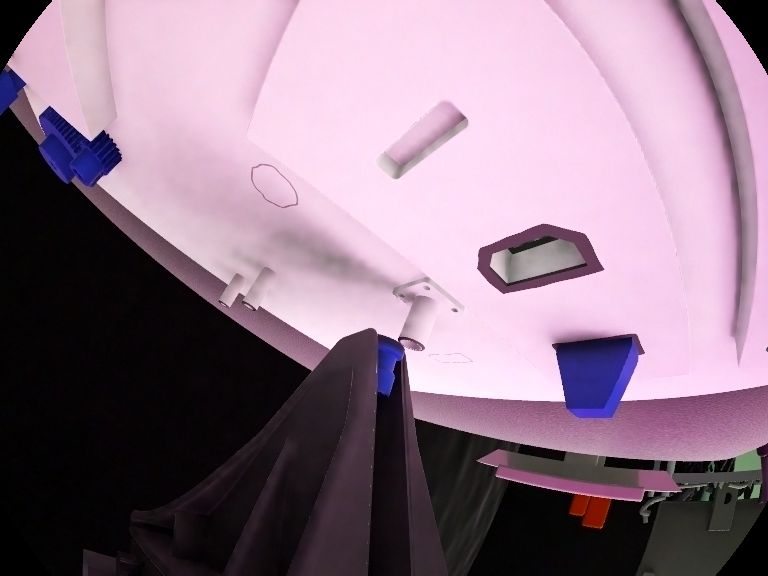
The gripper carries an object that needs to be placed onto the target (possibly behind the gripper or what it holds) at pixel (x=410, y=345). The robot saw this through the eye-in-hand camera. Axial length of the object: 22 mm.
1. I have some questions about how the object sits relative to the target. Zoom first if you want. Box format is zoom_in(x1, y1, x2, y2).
zoom_in(320, 270, 440, 390)
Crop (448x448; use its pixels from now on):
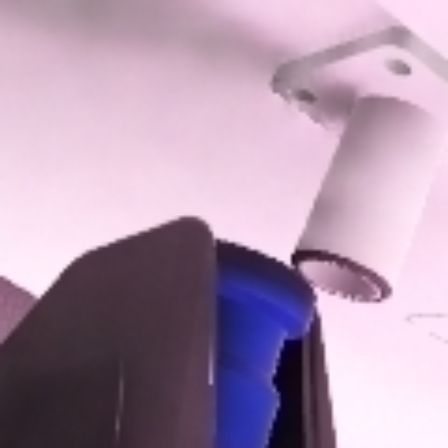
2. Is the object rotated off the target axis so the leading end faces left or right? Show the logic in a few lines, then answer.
Leading end at [233, 270]
10 mm back along its center line: [194, 390]
If it were straight, that would be at [182, 386]
The difference has a component of 12.2 px right
At about 13.41 px/mm, that's 12.2 / 13.41 = 0.9 mm
Its back end leans asin(0.9 / 10) = 5° that way, so its leading end points left
So: left
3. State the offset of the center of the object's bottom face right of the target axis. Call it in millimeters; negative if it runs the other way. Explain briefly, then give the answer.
Leading end at [233, 270], target at [338, 281]
Gap along the axis ≈ 2.5 mm
Pushed straight on, it lands at [246, 242]
Its miss has a component of 100.6 px left
Scale that way ≈ 12.82 px/mm
Offset = 100.6 / 12.82 = 7.8 mm
So: -7.8
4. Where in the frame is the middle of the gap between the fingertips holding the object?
[200, 285]
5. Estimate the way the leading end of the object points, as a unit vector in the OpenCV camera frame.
[0.29, -0.84, 0.46]
